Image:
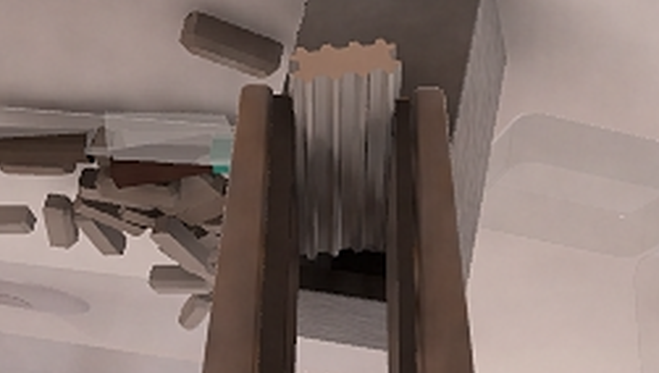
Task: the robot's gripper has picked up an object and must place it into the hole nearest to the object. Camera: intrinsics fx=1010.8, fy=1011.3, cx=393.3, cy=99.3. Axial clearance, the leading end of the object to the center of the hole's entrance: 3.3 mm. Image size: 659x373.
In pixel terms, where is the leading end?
(342, 236)
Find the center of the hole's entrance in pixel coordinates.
(348, 240)
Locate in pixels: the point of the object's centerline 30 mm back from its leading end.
(344, 94)
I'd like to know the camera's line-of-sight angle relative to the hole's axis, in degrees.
23°
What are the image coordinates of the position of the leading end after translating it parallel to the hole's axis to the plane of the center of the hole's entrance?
(347, 243)
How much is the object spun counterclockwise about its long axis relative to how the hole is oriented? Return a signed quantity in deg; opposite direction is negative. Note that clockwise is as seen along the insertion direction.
+25
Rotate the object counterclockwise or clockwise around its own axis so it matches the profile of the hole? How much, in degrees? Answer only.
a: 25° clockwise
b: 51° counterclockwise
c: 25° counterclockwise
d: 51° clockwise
a
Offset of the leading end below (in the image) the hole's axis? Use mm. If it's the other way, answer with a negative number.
+0.5
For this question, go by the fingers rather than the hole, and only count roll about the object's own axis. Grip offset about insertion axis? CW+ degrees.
-11°
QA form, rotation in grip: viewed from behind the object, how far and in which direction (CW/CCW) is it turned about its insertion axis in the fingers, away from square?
11° CCW
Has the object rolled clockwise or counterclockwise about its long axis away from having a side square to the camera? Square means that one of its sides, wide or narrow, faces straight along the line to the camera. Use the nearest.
Counterclockwise
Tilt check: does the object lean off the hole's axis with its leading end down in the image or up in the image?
Down
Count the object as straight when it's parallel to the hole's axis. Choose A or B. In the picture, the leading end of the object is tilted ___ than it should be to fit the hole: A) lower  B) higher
A
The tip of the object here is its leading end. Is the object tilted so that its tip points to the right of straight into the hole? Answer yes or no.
no
